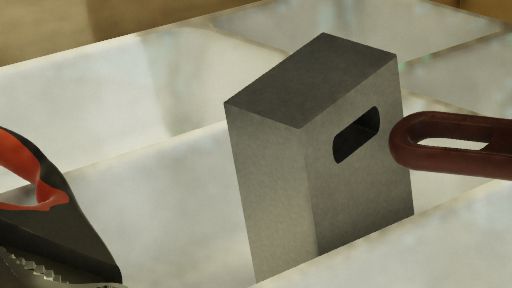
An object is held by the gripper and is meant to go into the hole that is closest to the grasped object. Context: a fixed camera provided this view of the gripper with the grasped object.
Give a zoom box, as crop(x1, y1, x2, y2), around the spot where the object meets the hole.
crop(270, 0, 510, 240)
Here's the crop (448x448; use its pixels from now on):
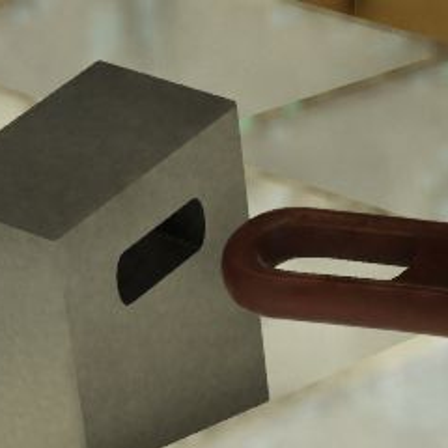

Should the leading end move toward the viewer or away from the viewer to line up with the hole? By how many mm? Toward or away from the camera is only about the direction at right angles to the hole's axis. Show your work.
Leading end at (227, 254), hole at (161, 251)
Gap along the axis ≈ 14.2 mm
Pushed straight in, it lands at (153, 229)
Its miss has a component of 15.2 px toward the viewer
Scale that way ≈ 3.75 px/mm
Offset = 15.2 / 3.75 = 4.1 mm
=> Away, 4.1 mm

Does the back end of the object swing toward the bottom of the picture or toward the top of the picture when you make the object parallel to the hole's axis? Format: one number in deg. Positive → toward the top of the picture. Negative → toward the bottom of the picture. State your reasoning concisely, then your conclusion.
Leading end at (227, 254)
30 mm back along its center line: (414, 277)
If it were straight, that would be at (394, 311)
The difference has a component of 38.9 px toward the top of the picture
At about 6.99 px/mm, that's 38.9 / 6.99 = 5.6 mm
Its back end leans asin(5.6 / 30) = 11° that way, so its leading end points toward the bottom of the picture
=> -11

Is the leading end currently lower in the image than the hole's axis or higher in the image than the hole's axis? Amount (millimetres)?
Higher, 2.7 mm

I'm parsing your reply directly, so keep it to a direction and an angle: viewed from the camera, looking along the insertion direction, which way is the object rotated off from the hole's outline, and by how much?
counterclockwise 5°

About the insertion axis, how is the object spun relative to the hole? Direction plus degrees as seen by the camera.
CCW 5°

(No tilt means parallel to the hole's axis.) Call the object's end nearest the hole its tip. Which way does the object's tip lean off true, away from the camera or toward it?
Toward

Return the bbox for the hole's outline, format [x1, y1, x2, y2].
[113, 191, 208, 312]

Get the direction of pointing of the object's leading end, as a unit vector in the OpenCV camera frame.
[-0.85, -0.11, 0.51]

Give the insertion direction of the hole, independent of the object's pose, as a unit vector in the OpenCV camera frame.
[-0.74, -0.27, 0.61]

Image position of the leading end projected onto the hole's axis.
(235, 277)

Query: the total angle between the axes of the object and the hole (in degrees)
13 degrees
